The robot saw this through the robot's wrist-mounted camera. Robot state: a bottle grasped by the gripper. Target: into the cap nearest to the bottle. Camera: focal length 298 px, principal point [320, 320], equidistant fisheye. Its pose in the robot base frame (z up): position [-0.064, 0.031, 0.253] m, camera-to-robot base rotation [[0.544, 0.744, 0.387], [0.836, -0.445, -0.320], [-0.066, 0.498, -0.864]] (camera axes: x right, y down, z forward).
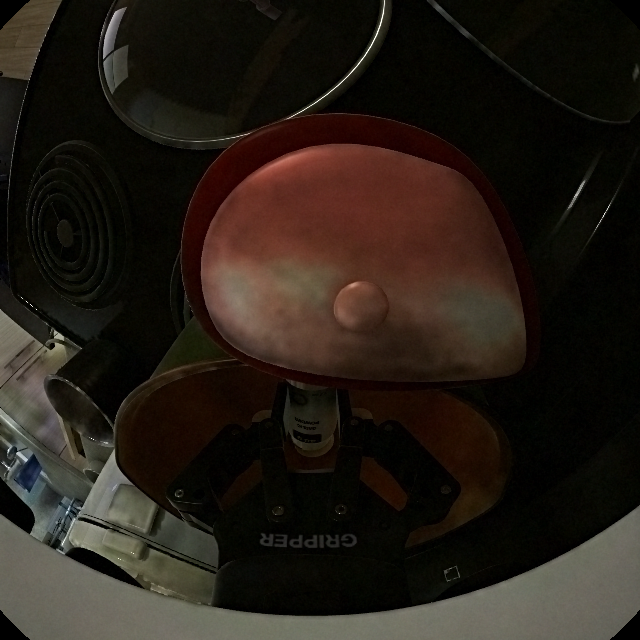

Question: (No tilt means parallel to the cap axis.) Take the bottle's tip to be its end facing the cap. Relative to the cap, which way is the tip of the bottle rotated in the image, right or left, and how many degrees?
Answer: Left, 8.0 degrees
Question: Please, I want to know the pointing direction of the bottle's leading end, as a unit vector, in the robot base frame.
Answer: [0.81, -0.57, -0.15]
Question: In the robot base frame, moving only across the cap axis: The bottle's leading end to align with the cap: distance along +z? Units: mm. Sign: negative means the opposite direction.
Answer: -5
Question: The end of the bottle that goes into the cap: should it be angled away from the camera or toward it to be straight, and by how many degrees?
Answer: Toward the camera, 11.3°
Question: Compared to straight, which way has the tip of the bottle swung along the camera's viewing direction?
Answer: Away from the camera
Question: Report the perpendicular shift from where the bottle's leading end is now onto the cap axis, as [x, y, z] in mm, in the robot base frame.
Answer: [-0.4, -0.8, -5.3]
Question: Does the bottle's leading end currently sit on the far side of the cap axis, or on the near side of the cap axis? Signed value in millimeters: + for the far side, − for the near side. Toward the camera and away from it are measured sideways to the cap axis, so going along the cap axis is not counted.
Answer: -5
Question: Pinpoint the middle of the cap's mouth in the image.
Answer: [312, 433]
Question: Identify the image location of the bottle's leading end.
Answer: [311, 433]
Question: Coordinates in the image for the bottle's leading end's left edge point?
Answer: [292, 436]
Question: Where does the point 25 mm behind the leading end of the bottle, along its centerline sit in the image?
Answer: [311, 419]
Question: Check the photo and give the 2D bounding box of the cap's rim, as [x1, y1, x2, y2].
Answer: [291, 418, 332, 449]
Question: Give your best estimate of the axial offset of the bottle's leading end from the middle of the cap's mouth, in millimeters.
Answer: 7 mm
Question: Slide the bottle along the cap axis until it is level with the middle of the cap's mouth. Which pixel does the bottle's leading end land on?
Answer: [312, 437]
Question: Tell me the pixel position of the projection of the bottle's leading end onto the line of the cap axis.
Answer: [310, 428]
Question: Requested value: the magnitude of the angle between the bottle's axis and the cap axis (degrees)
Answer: 13.8 deg
